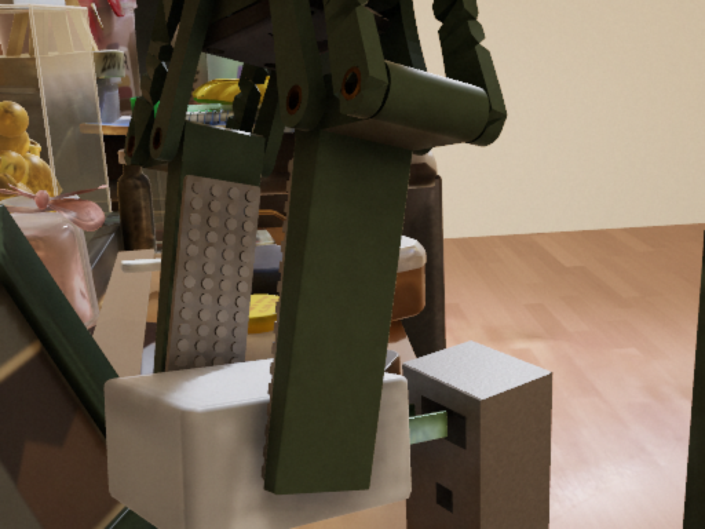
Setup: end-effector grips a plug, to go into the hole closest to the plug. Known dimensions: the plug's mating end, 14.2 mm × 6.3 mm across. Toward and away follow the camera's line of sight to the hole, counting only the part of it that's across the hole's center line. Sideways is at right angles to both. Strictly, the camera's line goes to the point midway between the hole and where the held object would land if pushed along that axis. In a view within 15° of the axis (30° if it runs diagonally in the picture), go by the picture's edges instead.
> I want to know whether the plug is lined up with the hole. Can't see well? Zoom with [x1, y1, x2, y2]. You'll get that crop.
[340, 320, 500, 480]
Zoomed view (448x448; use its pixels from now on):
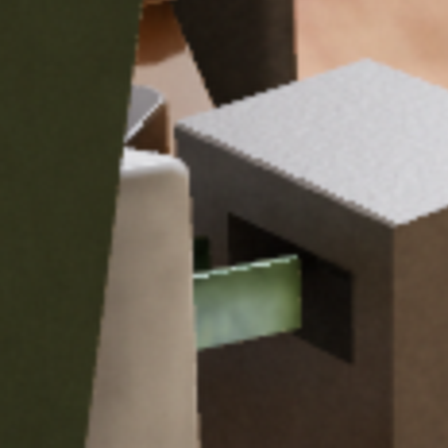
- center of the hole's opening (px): (289, 287)
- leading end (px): (251, 280)
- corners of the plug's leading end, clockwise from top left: (201, 234), (301, 257), (303, 328), (204, 302)
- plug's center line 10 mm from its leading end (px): (162, 297)
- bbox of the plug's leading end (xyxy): [201, 234, 303, 328]
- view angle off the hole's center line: 54°
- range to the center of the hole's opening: 22.8 cm
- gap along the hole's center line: 4.3 mm
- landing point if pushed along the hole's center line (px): (287, 266)
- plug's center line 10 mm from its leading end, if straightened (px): (164, 313)
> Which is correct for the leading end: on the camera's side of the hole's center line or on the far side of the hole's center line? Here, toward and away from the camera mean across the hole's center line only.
camera's side
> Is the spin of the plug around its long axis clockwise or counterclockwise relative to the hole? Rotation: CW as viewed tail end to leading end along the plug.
counterclockwise
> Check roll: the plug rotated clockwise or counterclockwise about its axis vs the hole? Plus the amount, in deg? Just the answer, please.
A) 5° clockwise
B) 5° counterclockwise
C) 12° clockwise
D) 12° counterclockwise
D
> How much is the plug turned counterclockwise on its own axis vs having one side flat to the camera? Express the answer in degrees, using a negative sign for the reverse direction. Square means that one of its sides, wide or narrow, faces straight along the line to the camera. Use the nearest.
-15
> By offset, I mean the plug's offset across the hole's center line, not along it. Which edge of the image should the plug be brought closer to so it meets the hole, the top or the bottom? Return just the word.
bottom
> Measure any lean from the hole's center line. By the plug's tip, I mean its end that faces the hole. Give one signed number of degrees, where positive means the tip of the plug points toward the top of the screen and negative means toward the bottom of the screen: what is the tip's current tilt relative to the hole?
-8
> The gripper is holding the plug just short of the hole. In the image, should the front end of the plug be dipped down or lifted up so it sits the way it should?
up
